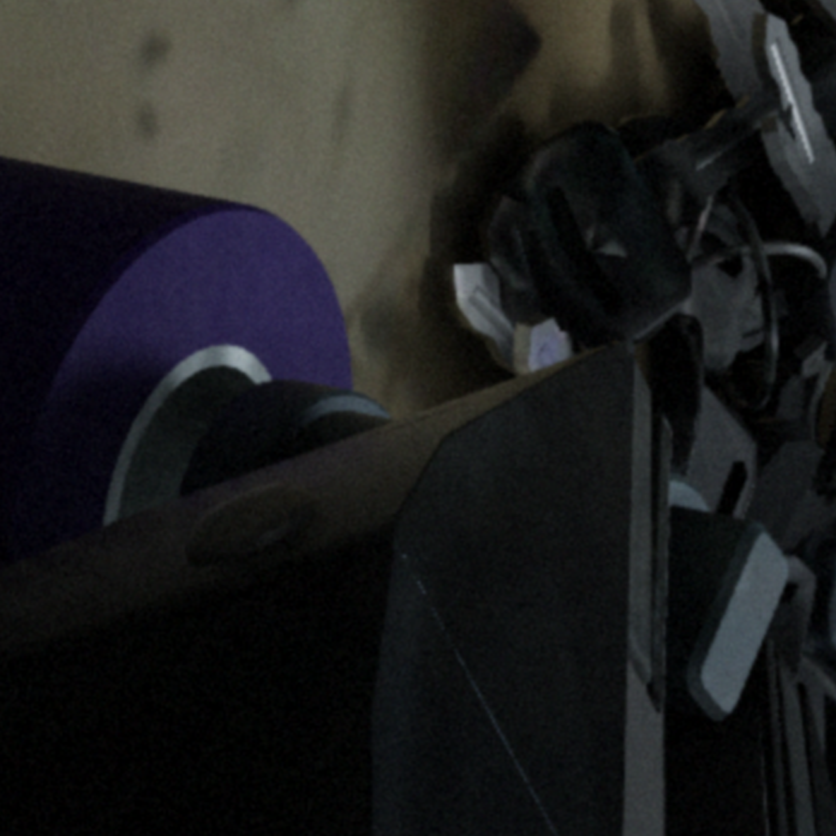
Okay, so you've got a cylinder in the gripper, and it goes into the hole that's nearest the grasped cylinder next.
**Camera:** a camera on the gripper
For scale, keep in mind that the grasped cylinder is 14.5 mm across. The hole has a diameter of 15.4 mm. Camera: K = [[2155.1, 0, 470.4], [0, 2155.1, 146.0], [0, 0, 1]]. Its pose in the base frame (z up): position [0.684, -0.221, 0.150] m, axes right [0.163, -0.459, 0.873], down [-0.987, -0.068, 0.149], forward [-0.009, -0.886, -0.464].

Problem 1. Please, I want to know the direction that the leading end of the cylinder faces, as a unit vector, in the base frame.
[-0.07, -0.18, -0.98]

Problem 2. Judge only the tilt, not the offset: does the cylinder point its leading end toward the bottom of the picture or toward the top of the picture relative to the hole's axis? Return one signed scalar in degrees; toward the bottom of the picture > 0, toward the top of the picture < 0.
1

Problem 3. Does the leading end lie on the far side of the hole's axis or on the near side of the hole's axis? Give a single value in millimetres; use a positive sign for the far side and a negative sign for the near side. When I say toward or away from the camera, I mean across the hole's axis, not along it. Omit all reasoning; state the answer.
-3.3

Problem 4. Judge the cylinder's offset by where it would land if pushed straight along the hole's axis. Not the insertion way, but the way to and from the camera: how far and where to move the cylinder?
3.3 mm farther from the camera

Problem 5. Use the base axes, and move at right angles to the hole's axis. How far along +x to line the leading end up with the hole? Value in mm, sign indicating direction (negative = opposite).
-1.0

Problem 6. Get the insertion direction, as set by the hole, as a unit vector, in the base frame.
[0.00, 0.00, -1.00]

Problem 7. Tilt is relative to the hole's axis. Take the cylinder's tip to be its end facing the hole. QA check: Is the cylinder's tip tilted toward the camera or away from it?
The tip is tilted 11° away from the camera.

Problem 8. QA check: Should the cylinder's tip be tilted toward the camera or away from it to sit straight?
The tip should be tilted 11° toward the camera.

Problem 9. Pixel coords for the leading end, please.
(264, 508)

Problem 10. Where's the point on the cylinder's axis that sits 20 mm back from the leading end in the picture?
(555, 577)

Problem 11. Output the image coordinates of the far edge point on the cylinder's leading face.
(344, 529)

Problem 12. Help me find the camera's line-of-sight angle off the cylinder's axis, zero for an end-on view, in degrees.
48

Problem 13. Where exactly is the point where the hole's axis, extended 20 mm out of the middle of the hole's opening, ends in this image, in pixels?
(500, 578)

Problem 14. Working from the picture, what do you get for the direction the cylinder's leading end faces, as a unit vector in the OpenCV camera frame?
[-0.79, -0.07, 0.61]

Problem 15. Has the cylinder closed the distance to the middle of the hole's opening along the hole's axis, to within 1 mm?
No

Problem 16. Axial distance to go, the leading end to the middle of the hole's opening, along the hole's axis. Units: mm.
6.5 mm

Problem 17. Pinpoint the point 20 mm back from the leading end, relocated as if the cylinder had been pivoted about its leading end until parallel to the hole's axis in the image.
(587, 596)
